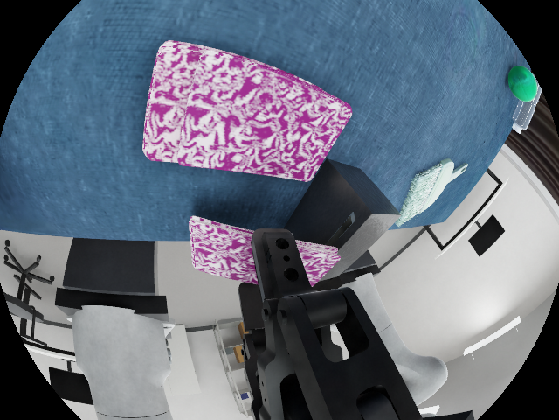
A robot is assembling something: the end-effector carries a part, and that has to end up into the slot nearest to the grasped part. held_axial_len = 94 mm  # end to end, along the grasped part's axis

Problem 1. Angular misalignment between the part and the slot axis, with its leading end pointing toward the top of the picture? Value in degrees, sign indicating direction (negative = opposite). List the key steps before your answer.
Leading end at (323, 275)
50 mm back along its center line: (253, 262)
If it were straight, that would be at (258, 287)
The difference has a component of 24.3 px toward the top of the picture
At about 1.62 px/mm, that's 24.3 / 1.62 = 15.0 mm
Its rear end leans asin(15.0 / 50) = 17° that way, so its leading end points toward the bottom of the picture
Answer: -17
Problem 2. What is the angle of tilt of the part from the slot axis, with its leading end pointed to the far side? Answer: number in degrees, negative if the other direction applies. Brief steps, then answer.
If it were straight, the part would be seen about 48° from end-on
It's seen about 65° from end-on
Its rear end leans 65 - 48 = 17° to the far side, so its leading end points to the near side
Answer: -17
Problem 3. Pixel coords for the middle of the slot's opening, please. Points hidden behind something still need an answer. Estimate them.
(327, 247)
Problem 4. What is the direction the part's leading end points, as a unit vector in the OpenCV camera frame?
[0.96, 0.23, 0.15]
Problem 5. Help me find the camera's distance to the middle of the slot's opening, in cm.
14.3 cm
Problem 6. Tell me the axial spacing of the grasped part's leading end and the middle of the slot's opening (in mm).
3.3 mm
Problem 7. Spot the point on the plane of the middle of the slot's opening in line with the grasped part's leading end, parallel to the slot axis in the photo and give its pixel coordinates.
(326, 274)
